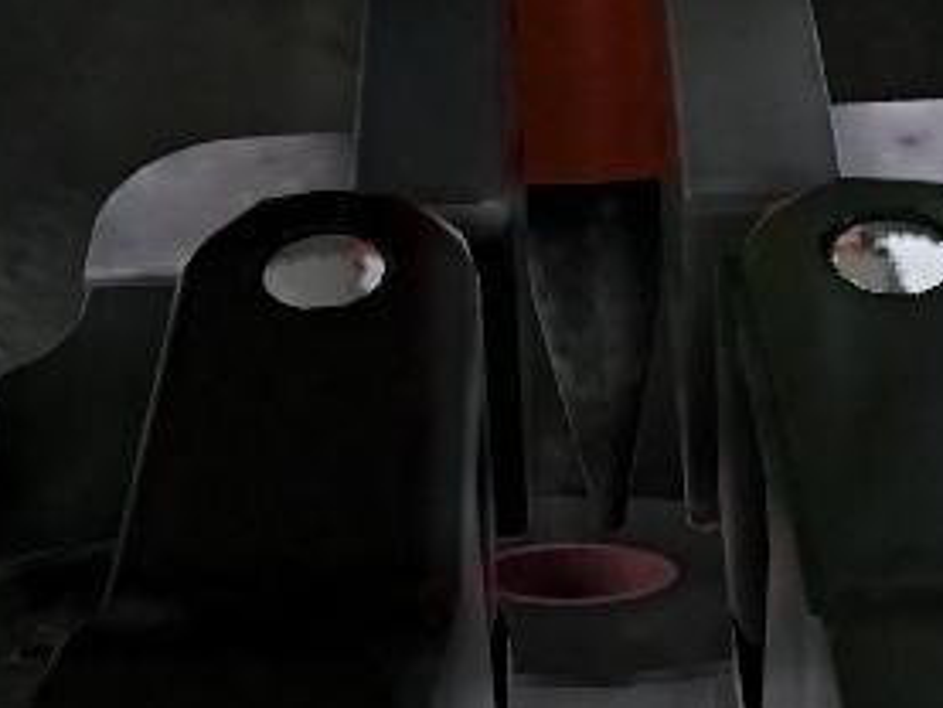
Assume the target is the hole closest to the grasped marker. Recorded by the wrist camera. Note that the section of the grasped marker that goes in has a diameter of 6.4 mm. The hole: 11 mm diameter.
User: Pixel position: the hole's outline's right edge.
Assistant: (660, 571)

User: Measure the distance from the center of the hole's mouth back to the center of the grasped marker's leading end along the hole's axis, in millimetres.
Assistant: 2.0 mm

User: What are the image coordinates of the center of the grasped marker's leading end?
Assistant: (612, 530)

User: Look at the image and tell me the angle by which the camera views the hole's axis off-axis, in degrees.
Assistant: 74°

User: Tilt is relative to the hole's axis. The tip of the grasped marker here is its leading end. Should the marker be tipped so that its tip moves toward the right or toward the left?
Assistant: Its tip should move toward the left.

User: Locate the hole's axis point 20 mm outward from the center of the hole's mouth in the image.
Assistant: (566, 249)

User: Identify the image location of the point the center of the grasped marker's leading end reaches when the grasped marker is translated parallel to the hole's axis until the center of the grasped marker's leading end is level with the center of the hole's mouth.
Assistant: (612, 561)

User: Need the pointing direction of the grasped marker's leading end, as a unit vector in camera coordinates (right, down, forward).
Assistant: [0.06, 0.98, 0.19]

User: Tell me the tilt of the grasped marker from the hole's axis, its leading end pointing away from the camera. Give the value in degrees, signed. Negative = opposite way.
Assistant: -1

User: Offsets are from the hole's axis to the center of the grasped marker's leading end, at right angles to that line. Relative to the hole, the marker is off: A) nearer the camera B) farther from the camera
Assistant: B

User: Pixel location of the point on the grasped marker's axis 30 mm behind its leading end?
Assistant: (583, 44)
